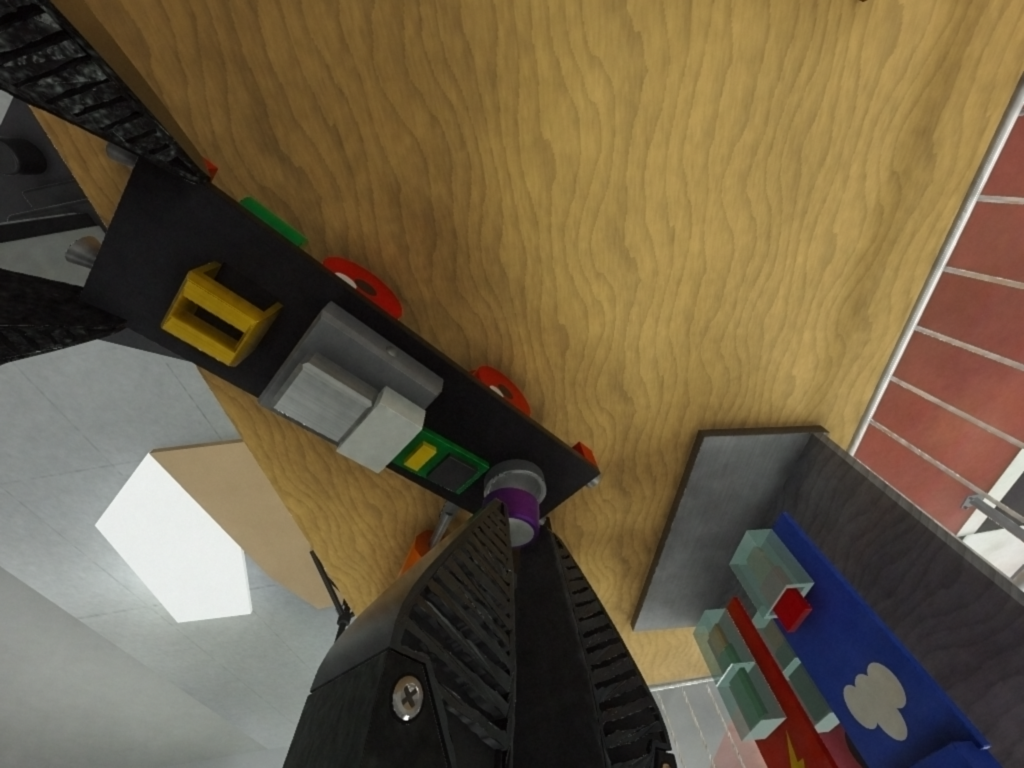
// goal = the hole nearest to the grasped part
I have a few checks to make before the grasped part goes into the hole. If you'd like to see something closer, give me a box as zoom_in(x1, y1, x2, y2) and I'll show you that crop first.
zoom_in(440, 390, 580, 530)
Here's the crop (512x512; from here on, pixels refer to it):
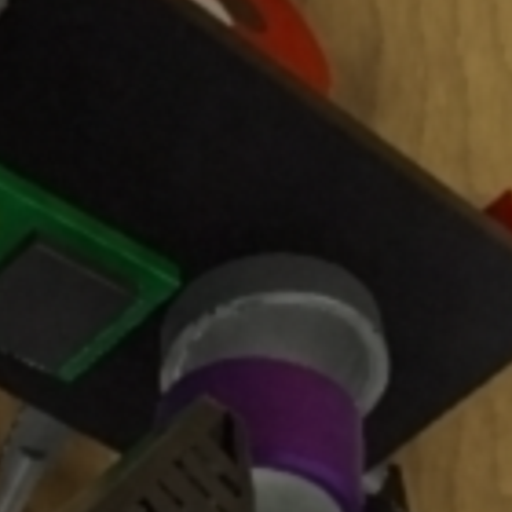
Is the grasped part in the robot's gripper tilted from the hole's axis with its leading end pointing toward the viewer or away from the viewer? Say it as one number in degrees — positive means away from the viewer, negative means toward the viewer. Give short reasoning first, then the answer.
If it were straight, the grasped part would be seen about 49° from end-on
It's seen about 53° from end-on
Its rear end leans 53 - 49 = 4° away from the viewer, so its leading end points toward the viewer
Answer: -4
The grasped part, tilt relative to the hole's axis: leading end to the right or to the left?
Right
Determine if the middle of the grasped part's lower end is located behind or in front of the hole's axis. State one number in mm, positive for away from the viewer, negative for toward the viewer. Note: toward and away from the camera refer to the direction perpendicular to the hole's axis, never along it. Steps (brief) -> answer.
Leading end at (259, 418), hole at (275, 377)
Gap along the axis ≈ 14.8 mm
Pushed straight in, it lands at (246, 297)
Its miss has a component of 82.7 px toward the viewer
Scale that way ≈ 7.24 px/mm
Offset = 82.7 / 7.24 = 11.4 mm
Answer: -11.4
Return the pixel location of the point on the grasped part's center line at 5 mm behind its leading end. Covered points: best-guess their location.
(256, 468)
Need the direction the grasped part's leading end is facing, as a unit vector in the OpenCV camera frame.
[0.04, -0.58, 0.81]
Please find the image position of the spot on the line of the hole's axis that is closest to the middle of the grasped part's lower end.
(291, 500)
